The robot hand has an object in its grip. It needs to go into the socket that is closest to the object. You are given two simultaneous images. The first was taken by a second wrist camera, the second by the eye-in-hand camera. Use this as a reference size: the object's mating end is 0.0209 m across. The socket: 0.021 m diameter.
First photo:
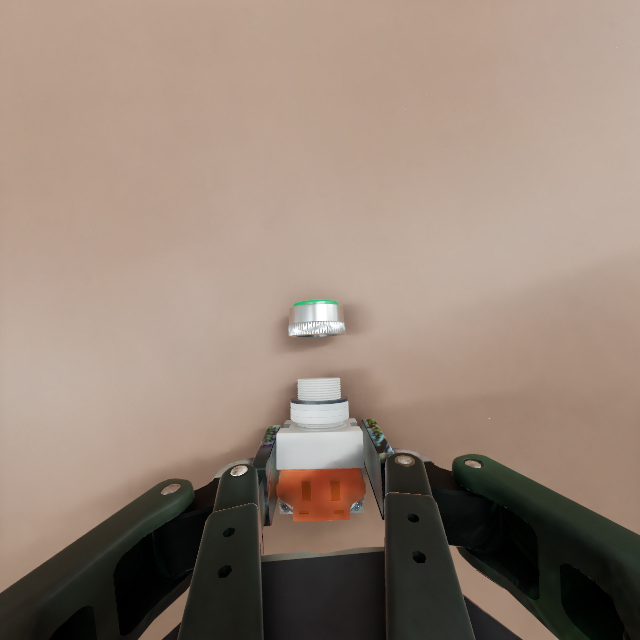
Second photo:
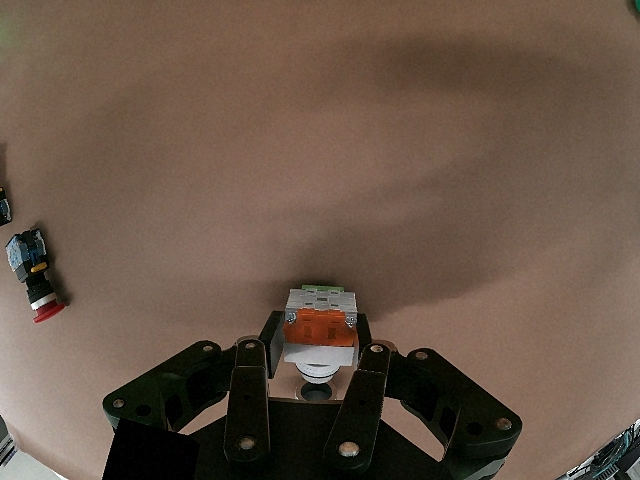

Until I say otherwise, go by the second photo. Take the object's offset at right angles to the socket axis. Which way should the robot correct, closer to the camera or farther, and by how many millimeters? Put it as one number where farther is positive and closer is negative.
+2 mm

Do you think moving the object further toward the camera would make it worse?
Yes

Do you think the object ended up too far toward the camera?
Yes

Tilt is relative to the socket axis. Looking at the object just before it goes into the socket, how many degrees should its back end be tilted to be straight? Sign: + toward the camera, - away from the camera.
-4°
